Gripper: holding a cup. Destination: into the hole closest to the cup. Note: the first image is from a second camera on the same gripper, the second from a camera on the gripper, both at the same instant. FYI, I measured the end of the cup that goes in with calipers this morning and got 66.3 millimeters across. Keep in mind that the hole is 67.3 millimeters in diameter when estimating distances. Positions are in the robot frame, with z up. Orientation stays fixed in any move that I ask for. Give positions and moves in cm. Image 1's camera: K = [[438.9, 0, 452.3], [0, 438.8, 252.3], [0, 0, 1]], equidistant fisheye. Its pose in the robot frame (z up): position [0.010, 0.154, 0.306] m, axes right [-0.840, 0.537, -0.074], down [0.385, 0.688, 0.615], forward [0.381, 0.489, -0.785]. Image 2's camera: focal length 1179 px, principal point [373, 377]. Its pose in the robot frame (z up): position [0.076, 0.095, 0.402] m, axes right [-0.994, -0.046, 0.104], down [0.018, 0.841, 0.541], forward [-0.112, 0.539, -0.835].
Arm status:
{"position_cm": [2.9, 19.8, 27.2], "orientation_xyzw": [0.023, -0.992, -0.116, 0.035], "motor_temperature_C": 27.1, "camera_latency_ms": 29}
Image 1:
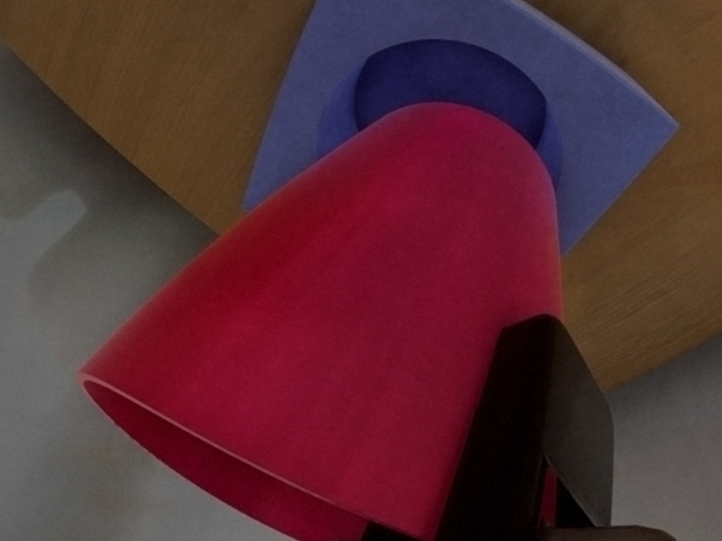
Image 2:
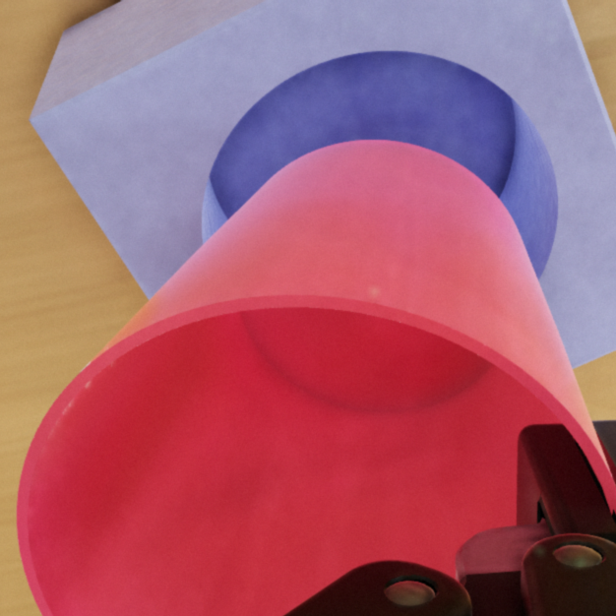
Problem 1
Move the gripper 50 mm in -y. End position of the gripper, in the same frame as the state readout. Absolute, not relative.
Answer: [2.9, 14.8, 27.2]

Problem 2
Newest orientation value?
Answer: [0.023, -0.992, -0.116, 0.035]
